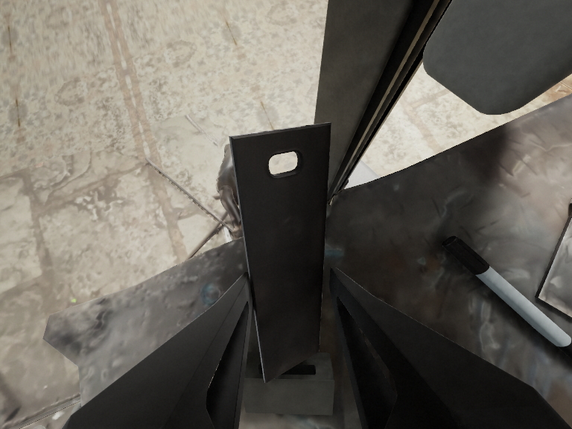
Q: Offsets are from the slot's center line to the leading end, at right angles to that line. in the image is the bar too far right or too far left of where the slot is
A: too far right
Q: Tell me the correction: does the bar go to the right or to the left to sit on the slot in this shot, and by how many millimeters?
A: To the left, 5 millimeters
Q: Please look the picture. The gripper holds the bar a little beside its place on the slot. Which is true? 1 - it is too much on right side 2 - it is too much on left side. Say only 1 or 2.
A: 1
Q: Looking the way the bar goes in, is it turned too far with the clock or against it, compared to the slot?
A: Against it
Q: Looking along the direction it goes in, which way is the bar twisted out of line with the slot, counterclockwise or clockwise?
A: It's twisted 29° counterclockwise out of line.
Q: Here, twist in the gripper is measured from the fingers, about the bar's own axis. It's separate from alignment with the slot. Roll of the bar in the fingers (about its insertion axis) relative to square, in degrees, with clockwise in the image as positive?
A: -25°
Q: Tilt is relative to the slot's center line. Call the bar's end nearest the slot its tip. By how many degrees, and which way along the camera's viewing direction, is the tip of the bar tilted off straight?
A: 6° away from the camera
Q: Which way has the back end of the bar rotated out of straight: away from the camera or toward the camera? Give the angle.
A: Toward the camera, 6°
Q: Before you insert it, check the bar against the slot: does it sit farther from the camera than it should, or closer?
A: Closer
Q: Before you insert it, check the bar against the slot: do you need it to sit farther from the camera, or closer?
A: Farther
